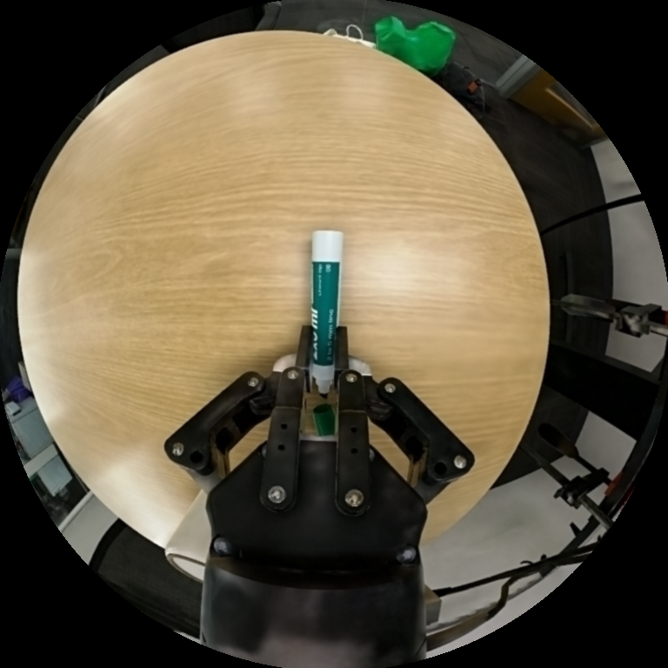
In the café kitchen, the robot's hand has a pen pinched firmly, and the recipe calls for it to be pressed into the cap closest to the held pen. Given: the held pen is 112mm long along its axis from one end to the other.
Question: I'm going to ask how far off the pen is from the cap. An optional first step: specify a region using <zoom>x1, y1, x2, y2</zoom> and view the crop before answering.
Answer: <zoom>270, 340, 370, 440</zoom>
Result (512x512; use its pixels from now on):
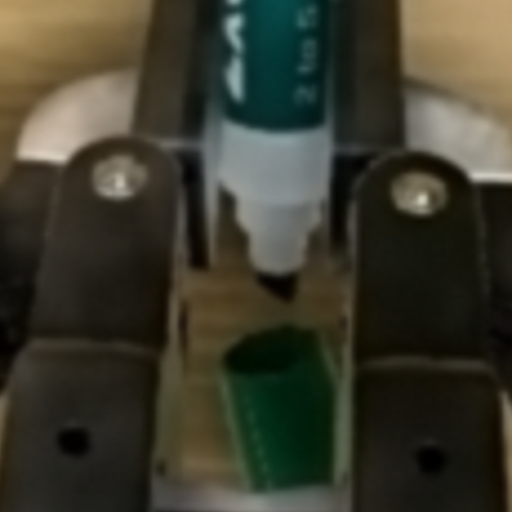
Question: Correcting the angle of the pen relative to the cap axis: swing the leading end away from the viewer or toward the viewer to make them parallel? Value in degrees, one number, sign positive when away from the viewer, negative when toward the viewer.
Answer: -9
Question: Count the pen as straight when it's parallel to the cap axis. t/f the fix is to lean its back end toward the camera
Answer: false
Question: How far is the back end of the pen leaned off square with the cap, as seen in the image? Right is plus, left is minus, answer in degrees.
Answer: 13°
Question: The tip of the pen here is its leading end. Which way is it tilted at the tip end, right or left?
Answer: left
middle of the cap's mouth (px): (270, 350)
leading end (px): (283, 296)
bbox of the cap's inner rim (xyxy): [224, 326, 315, 376]
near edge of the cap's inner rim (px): (275, 373)
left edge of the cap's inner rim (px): (224, 362)
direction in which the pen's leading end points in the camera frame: [-0.04, 0.95, 0.32]
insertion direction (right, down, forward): [0.22, 0.95, 0.20]
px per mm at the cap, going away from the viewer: 3.3
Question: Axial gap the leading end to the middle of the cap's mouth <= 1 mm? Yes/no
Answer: no
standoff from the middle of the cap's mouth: 8 mm
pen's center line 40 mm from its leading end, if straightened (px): (213, 30)
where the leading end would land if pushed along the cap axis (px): (296, 344)
